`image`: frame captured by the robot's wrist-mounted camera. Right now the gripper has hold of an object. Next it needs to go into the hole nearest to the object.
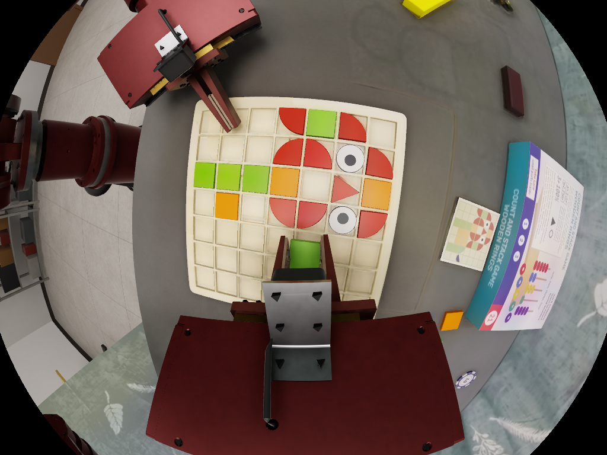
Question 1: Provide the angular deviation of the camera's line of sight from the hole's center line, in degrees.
17 degrees
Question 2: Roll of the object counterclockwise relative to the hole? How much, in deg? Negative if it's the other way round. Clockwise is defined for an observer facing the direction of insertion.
0
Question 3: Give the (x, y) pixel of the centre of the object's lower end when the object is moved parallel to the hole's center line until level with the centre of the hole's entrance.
[307, 247]
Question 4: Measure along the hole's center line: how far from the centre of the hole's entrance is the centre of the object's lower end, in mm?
Hard to tell from this far: probably 14 to 36 mm. A closer look would settle it.
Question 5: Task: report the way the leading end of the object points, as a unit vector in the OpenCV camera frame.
[0.04, -0.19, 0.98]
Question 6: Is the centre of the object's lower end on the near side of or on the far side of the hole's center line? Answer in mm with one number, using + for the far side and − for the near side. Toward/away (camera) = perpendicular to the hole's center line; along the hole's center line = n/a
0.1
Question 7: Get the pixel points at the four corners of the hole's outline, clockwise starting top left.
[295, 231], [323, 235], [319, 262], [292, 258]
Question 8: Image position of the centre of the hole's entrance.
[307, 247]
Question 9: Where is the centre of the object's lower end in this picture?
[304, 255]
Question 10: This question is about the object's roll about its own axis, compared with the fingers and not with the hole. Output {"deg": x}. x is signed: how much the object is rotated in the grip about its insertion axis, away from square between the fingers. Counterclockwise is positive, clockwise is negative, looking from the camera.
{"deg": -9}
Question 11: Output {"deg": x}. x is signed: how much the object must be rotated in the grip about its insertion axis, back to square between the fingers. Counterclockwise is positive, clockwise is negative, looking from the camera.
{"deg": 9}
